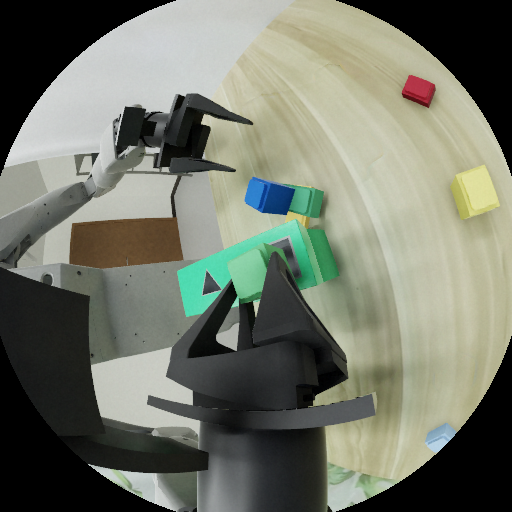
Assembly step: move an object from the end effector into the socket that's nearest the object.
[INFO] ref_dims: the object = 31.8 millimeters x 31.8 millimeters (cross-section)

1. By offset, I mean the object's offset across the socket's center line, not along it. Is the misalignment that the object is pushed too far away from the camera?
Yes
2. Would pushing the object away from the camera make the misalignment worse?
Yes
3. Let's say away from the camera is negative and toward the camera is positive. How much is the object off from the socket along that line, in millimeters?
-1.5 mm
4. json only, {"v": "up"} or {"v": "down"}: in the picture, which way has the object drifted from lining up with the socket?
{"v": "down"}
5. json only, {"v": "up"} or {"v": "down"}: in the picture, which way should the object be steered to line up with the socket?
{"v": "up"}
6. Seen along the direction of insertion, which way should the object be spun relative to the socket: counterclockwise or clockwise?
It should be spun clockwise.
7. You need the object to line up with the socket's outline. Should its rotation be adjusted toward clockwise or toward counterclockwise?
It should be adjusted toward clockwise.
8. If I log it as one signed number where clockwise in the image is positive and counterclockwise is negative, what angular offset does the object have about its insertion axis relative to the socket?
-7°
